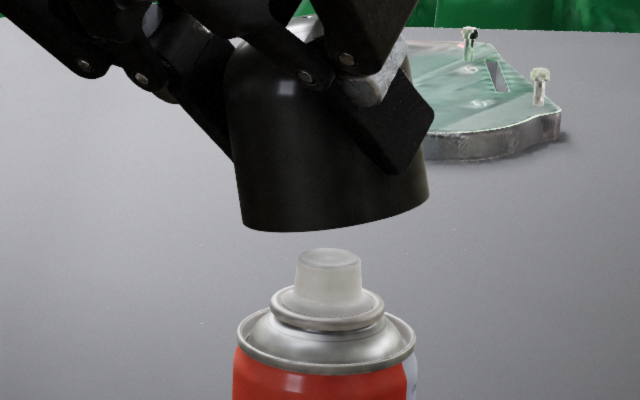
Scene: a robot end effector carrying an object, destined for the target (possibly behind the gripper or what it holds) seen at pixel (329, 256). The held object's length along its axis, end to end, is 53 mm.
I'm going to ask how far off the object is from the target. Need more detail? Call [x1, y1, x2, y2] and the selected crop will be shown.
[210, 70, 540, 400]
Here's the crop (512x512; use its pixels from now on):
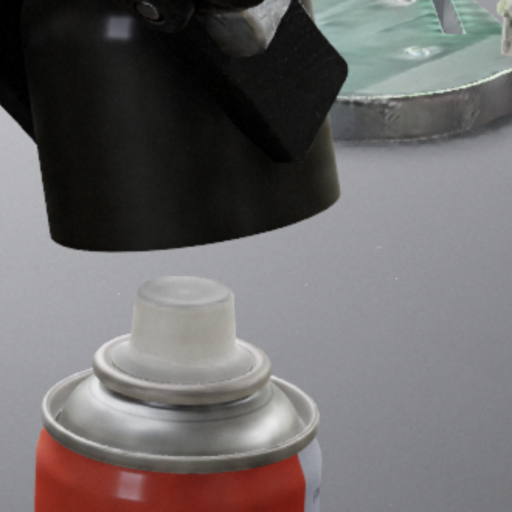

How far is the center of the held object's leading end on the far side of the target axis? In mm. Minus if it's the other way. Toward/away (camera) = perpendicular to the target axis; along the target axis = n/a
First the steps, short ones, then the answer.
Lower end at (195, 214), target at (185, 289)
Gap along the axis ≈ 14.6 mm
Pushed straight on, it lands at (192, 291)
Its miss has a component of 1.8 px to the near side
Scale that way ≈ 1.79 px/mm
Offset = 1.8 / 1.79 = 1.0 mm
=> -1.0

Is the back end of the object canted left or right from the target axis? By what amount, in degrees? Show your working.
Lower end at (195, 214)
20 mm back along its center line: (179, 104)
If it were straight, that would be at (199, 105)
The difference has a component of 20.6 px left
At about 5.7 px/mm, that's 20.6 / 5.7 = 3.6 mm
Its back end leans asin(3.6 / 20) = 10° that way, so its lower end points right
=> 10° left

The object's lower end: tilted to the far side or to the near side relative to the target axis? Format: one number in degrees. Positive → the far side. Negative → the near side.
-5

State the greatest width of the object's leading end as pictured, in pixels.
293

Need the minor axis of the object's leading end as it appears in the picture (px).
62

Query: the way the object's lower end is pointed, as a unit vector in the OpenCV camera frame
[0.15, 0.97, 0.20]

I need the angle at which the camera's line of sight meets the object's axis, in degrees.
78

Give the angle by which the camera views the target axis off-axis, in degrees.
71
